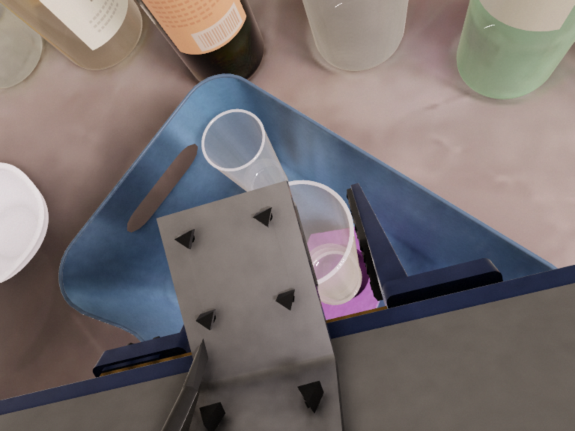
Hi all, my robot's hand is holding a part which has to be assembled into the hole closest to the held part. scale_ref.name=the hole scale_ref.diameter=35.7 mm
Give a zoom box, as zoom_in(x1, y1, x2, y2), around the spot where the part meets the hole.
zoom_in(270, 210, 400, 340)
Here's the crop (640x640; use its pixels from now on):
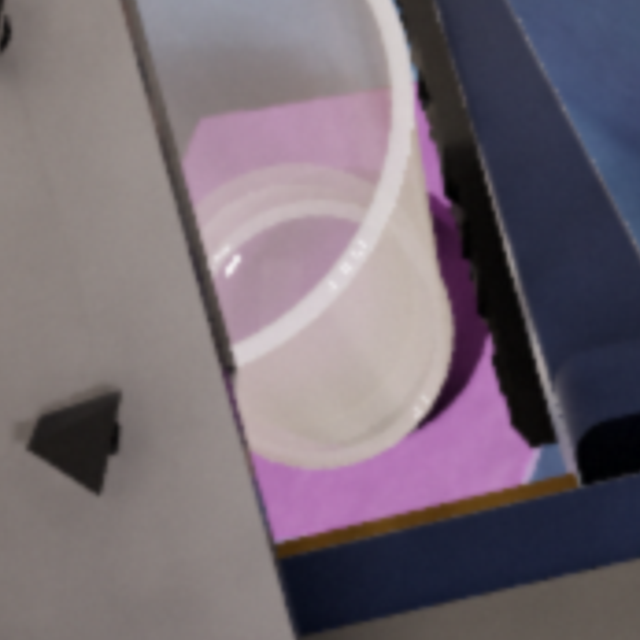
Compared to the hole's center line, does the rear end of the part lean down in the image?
No
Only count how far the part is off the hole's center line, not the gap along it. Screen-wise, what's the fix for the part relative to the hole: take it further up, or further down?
Take it further up on the screen.
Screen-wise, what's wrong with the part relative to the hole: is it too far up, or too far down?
It's too far down on the screen.
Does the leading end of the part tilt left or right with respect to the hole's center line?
Right
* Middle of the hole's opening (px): (349, 304)
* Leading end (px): (317, 333)
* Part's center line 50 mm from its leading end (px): (248, 249)
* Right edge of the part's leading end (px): (453, 329)
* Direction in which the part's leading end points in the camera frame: [0.25, 0.31, 0.92]
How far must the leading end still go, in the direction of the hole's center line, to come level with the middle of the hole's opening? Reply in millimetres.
Can't tell exactly from nearly end-on: probably 0 to 9 mm. A look from the side would settle it.
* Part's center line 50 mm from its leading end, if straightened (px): (268, 283)
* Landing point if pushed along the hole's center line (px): (320, 336)
